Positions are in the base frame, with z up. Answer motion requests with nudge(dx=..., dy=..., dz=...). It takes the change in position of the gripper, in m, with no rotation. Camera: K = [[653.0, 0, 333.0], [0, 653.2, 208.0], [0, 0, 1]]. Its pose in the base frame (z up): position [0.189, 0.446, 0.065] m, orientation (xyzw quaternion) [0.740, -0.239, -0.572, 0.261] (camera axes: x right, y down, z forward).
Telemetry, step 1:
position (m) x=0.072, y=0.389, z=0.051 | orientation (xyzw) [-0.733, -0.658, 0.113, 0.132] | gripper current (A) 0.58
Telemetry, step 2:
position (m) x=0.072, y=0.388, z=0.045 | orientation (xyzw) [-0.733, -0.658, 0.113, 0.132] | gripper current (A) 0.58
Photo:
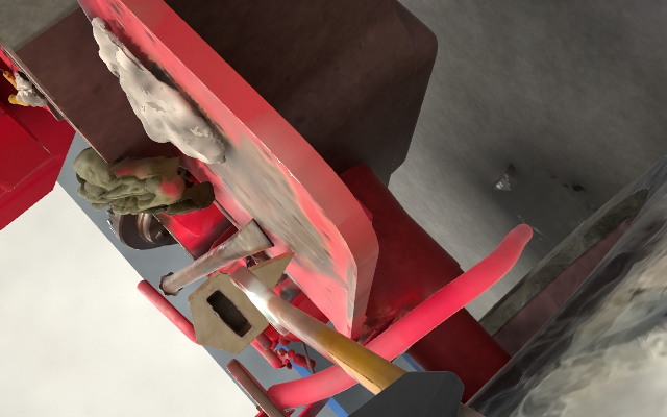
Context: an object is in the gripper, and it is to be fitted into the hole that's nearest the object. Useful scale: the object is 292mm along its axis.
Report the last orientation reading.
[-0.733, -0.658, 0.113, 0.132]
